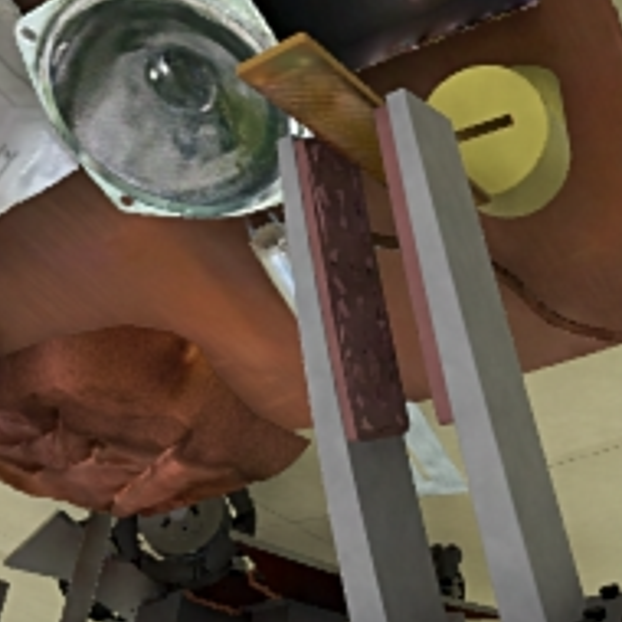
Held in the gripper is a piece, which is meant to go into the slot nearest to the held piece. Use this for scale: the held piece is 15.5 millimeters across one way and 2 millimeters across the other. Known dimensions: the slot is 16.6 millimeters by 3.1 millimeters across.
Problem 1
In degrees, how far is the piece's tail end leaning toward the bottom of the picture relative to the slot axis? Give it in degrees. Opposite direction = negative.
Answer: -10

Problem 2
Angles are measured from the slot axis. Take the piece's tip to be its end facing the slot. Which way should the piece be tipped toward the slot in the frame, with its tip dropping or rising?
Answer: rising

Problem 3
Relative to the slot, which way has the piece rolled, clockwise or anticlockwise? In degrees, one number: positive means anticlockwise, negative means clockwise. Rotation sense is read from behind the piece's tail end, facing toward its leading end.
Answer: 1

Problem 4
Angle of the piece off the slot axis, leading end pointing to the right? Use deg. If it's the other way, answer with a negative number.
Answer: 7

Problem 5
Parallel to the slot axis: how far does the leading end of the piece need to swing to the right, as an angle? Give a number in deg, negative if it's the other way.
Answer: -7

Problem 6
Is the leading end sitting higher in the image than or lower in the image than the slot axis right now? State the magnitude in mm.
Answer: Lower, 20.5 mm

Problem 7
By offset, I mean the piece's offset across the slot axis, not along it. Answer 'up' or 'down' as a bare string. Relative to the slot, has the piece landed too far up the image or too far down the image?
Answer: down

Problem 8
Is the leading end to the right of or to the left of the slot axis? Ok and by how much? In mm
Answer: Left, 3.2 mm

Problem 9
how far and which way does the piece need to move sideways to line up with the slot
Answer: 3.2 mm right

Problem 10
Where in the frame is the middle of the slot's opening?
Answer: (480, 129)

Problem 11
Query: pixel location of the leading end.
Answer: (463, 211)

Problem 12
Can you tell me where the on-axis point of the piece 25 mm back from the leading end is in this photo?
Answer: (411, 170)

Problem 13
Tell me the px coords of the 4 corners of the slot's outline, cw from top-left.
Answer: (447, 134), (510, 113), (513, 125), (450, 145)

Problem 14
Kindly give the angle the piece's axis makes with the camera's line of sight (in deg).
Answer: 32°

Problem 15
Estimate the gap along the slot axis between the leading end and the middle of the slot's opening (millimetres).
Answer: 3.5 mm

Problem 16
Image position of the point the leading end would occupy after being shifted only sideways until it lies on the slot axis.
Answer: (475, 125)

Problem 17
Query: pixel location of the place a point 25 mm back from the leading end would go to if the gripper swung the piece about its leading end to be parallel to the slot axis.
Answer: (423, 189)

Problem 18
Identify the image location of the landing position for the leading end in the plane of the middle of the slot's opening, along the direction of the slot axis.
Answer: (467, 213)
